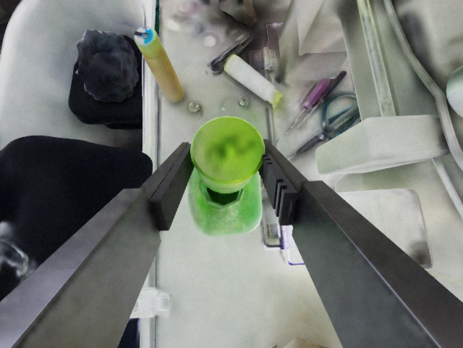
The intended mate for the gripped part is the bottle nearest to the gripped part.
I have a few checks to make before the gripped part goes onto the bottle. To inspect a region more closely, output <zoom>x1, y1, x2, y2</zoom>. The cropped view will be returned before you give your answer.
<zoom>160, 130, 290, 260</zoom>
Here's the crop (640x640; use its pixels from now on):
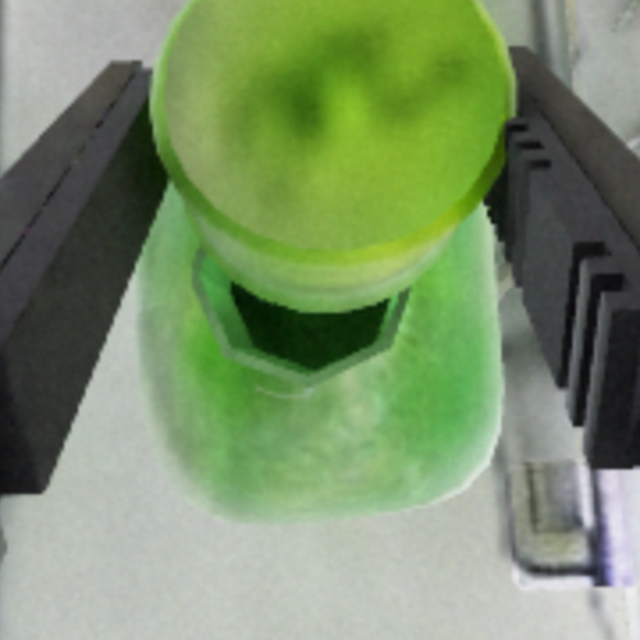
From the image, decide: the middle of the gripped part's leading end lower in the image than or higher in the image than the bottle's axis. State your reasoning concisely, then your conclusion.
Lower end at (325, 171), bottle at (304, 268)
Gap along the axis ≈ 4.6 mm
Pushed straight on, it lands at (325, 178)
Its miss has a component of 90.5 px up in the image
Scale that way ≈ 7.37 px/mm
Offset = 90.5 / 7.37 = 12.3 mm
So: higher
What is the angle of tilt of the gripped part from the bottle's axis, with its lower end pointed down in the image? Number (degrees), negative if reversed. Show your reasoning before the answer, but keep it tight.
Lower end at (325, 171)
30 mm back along its center line: (315, 82)
If it were straight, that would be at (319, 104)
The difference has a component of 22.5 px up in the image
At about 10.25 px/mm, that's 22.5 / 10.25 = 2.2 mm
Its top leans asin(2.2 / 30) = 4° that way, so its lower end points down in the image
So: 4
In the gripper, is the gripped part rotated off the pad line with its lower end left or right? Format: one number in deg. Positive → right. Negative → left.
0
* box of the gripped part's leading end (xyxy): [183, 41, 466, 313]
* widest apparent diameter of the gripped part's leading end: 285 px
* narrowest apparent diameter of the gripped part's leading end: 271 px
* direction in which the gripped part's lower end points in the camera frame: [0.00, 0.23, 0.97]
